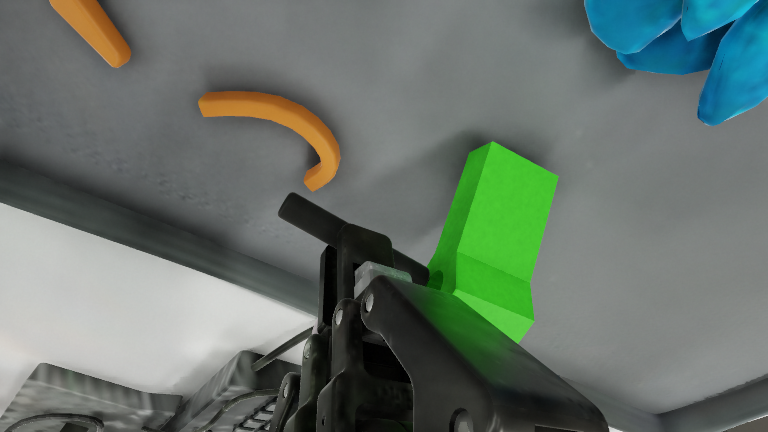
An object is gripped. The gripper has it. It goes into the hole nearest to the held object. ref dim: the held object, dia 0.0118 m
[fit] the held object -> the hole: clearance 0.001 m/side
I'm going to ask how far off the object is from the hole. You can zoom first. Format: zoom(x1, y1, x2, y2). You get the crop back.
zoom(370, 230, 470, 330)
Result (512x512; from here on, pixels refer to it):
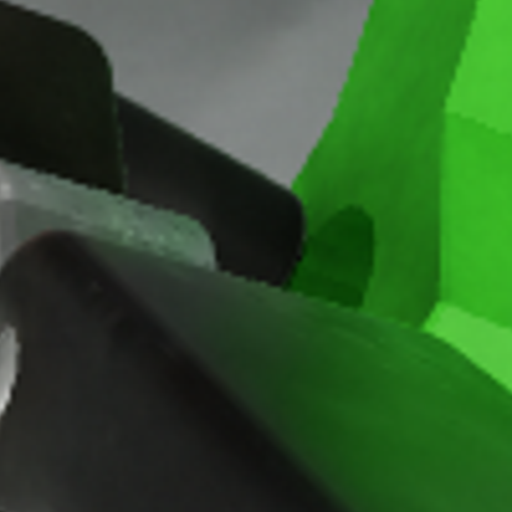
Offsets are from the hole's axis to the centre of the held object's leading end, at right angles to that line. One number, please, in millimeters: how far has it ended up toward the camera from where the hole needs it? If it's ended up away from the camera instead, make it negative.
-6.5 mm
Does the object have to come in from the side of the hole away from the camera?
Yes
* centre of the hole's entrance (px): (328, 285)
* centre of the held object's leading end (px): (275, 262)
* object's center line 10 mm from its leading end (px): (176, 207)
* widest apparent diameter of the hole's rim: 173 px
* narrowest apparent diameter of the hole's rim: 73 px
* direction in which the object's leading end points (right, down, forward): [0.85, 0.49, 0.20]
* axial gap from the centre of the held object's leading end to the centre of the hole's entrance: 2.3 mm
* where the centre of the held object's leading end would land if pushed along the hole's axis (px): (298, 271)
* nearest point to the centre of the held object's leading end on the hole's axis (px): (304, 275)
